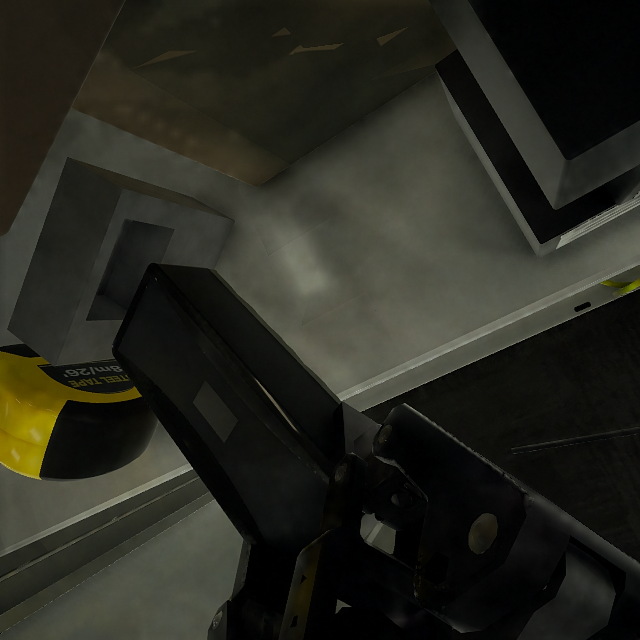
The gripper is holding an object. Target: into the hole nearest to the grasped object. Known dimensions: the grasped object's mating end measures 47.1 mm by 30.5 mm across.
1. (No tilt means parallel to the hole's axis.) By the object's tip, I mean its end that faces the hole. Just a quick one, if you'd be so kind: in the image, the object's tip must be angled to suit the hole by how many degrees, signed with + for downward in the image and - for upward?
+13°
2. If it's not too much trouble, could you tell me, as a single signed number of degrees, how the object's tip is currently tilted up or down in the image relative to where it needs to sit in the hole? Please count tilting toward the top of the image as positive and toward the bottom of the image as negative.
+13°
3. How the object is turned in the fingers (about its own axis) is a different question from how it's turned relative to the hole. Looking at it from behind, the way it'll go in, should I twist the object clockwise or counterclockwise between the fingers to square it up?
clockwise
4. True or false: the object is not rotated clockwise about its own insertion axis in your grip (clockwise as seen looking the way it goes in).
True
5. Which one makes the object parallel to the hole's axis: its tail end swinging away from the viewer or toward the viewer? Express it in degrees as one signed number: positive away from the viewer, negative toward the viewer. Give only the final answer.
7
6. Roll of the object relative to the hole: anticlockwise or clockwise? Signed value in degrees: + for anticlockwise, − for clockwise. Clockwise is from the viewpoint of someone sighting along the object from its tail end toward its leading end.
6
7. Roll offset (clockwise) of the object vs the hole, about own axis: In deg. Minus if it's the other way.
-6
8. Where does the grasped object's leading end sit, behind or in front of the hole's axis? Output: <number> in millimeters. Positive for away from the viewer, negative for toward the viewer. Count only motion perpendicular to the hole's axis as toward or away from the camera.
-1.1
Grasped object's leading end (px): (160, 306)
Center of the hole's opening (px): (131, 273)
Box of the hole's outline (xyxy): [85, 218, 174, 321]
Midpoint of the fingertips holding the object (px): (317, 471)
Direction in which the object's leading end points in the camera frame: [-0.65, -0.61, 0.45]
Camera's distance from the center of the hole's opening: 24.0 cm
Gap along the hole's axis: 22.9 mm
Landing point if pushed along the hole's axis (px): (123, 282)
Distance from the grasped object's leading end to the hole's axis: 5.6 mm
